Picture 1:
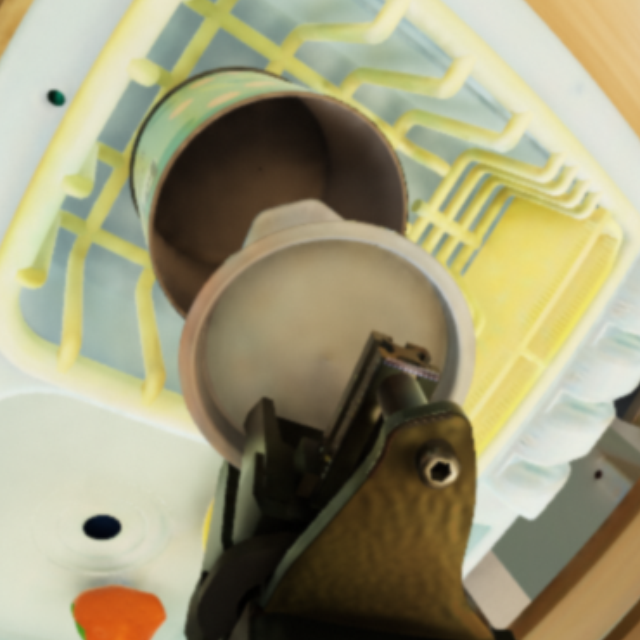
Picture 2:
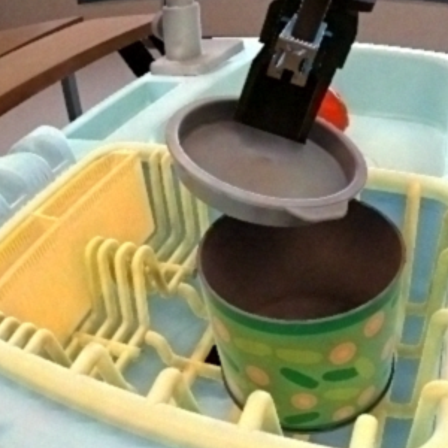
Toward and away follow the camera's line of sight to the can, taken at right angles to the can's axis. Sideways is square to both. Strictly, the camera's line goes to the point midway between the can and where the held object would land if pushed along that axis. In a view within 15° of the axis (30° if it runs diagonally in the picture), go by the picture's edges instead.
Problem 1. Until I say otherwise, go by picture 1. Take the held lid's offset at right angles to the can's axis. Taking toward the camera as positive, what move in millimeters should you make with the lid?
24.2 mm

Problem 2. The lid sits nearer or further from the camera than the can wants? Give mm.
Further, 24.2 mm.

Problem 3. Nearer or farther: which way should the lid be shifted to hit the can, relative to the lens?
Nearer

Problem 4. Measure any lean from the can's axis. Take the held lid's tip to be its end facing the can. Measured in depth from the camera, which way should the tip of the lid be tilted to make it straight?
Toward the camera

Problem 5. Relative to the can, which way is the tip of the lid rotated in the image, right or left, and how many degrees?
Right, 9 degrees
